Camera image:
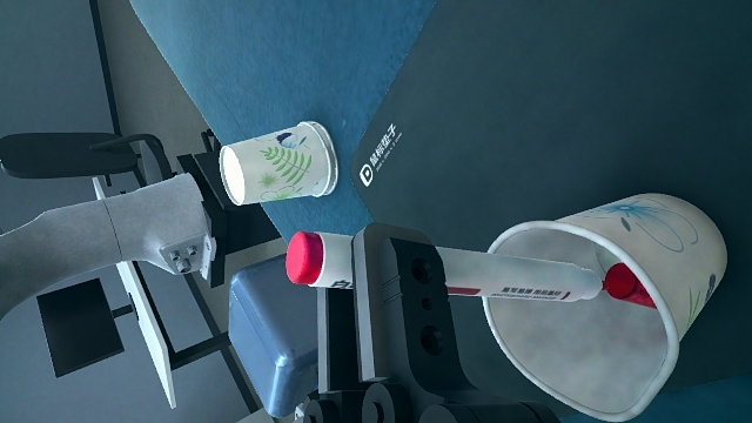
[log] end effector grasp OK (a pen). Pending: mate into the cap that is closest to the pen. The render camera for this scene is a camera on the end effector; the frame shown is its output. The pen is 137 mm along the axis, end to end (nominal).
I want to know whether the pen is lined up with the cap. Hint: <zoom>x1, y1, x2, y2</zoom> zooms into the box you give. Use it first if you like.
<zoom>540, 210, 670, 340</zoom>
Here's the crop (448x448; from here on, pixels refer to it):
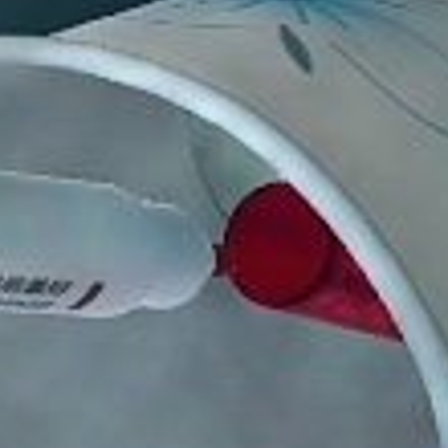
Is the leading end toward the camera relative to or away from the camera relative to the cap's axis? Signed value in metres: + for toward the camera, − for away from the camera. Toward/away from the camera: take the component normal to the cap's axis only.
-0.0001
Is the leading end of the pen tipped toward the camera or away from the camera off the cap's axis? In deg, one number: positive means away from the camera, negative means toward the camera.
11.8
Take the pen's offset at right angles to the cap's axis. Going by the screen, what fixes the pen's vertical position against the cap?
Bring it higher
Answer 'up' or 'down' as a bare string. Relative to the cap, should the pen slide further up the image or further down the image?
up
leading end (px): (224, 261)
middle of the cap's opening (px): (276, 243)
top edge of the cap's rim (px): (290, 189)
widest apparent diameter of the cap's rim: 113 px
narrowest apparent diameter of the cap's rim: 99 px
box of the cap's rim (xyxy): [228, 188, 328, 300]
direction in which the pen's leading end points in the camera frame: [0.84, 0.14, 0.52]
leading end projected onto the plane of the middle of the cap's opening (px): (268, 272)
